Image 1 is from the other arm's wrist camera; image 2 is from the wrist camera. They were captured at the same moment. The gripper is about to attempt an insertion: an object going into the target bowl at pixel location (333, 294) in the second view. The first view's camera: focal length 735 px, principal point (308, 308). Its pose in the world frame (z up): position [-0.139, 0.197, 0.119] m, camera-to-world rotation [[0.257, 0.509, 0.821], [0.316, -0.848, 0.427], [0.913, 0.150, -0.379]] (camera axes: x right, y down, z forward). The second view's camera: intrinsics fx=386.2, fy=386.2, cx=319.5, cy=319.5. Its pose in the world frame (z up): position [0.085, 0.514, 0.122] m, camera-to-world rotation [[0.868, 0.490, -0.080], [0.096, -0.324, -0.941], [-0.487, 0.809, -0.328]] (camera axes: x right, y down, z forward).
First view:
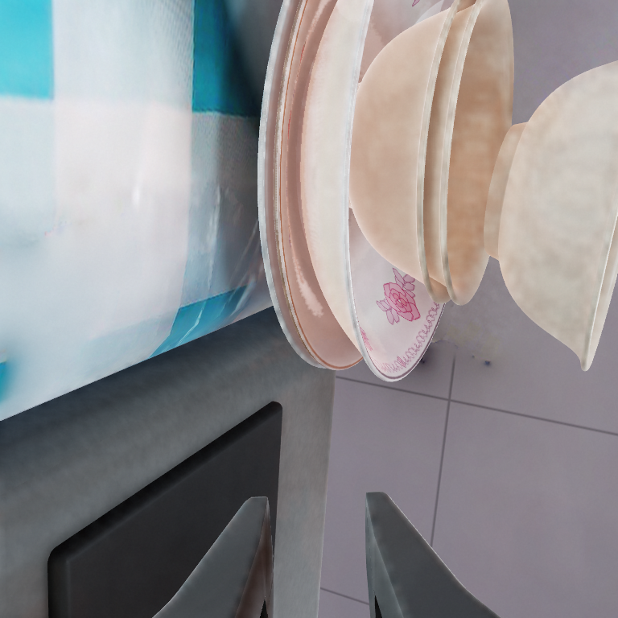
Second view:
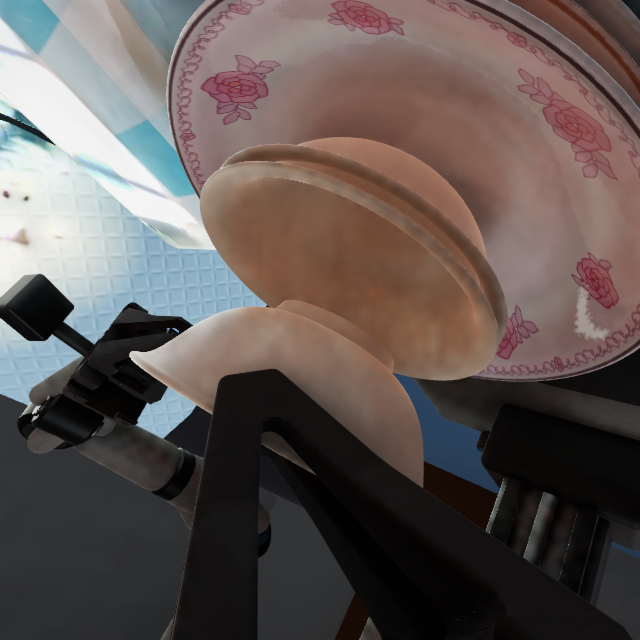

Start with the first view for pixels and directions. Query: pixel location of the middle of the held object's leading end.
(502, 190)

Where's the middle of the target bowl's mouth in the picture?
(483, 150)

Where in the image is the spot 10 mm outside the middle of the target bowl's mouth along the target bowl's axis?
(510, 152)

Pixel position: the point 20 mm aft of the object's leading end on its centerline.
(558, 199)

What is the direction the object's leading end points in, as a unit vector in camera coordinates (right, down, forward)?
[-0.89, -0.22, 0.40]

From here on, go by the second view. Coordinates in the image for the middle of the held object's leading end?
(336, 335)

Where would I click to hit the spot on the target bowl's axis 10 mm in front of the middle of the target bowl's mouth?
(320, 316)

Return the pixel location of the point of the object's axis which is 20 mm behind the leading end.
(311, 380)

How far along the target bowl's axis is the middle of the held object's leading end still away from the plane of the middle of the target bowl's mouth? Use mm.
9 mm

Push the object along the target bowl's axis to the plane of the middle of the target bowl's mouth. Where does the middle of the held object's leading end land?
(347, 315)

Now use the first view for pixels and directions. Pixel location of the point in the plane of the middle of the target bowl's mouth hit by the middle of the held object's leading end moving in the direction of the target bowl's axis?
(478, 188)

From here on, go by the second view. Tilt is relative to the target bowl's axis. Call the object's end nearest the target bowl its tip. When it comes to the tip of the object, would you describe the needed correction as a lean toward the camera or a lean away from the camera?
Away

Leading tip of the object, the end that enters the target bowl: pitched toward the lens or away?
Toward the lens

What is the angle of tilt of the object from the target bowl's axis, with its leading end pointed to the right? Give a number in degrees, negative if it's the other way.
-1

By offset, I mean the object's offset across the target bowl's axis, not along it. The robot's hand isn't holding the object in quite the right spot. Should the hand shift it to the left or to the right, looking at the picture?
It should shift it to the left.

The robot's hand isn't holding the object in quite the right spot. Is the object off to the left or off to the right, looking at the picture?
It's off to the right.

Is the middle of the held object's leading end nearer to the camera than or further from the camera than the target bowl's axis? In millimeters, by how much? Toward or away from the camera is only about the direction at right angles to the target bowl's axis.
11 mm further

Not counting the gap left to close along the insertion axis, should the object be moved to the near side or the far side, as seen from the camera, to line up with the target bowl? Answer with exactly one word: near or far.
near

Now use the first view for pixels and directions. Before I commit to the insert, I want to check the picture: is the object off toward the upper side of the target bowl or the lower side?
It's off toward the lower side in the picture.

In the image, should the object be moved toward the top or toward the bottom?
Top

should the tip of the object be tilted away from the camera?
no
